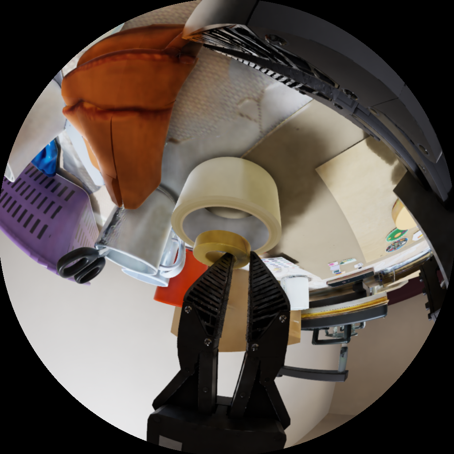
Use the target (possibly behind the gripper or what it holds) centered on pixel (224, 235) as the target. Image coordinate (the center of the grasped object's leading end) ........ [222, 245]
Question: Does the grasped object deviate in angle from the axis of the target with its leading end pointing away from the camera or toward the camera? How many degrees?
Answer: 3° away
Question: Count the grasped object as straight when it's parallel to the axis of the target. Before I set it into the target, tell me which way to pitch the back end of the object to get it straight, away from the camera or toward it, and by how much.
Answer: Away from the camera by 3°
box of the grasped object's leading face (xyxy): [195, 229, 250, 258]
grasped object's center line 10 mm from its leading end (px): [221, 256]
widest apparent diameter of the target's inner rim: 87 px
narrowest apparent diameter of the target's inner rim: 45 px
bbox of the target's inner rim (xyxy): [182, 206, 269, 253]
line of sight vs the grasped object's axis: 61°
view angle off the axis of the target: 60°
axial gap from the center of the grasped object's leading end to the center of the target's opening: 9.7 mm
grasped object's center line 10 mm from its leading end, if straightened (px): [221, 256]
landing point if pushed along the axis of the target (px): [224, 236]
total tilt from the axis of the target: 3°
